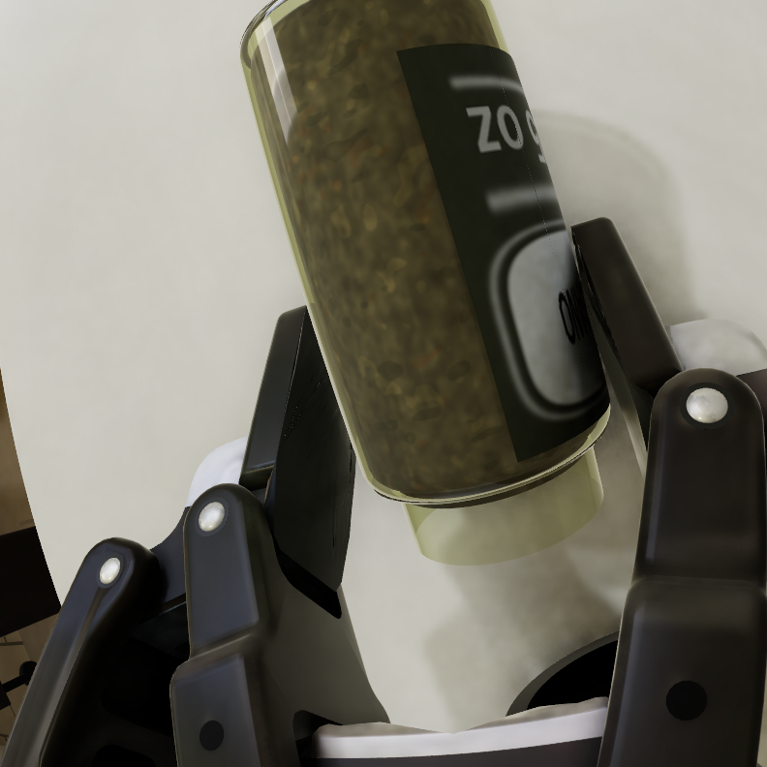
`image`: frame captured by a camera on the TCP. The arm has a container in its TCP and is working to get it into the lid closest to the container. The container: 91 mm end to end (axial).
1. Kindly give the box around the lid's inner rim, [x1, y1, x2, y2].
[525, 630, 700, 742]
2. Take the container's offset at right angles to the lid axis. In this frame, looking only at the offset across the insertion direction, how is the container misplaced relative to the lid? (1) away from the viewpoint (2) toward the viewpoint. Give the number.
1
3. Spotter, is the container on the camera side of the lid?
No
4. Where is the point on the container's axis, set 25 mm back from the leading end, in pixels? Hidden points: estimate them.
(469, 380)
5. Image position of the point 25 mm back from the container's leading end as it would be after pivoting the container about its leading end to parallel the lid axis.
(448, 386)
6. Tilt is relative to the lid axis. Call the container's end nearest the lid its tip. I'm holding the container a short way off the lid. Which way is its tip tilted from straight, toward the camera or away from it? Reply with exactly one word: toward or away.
away
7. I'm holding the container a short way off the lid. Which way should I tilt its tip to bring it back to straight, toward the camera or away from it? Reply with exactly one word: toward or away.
toward
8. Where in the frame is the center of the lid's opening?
(612, 682)
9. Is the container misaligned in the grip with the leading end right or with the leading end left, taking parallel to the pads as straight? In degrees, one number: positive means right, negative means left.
-0.4
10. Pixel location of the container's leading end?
(507, 512)
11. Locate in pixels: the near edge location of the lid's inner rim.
(634, 726)
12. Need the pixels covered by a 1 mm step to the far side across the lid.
2.4
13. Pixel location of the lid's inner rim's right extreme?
(696, 638)
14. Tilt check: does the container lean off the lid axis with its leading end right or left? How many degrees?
8.5 deg left
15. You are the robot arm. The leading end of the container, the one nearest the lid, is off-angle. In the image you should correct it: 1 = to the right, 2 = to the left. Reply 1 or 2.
1
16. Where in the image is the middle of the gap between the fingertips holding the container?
(454, 297)
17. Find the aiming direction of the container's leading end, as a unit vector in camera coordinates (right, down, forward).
[0.28, 0.94, 0.17]
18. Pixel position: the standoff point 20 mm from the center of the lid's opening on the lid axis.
(571, 593)
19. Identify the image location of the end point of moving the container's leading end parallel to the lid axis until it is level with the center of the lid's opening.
(589, 684)
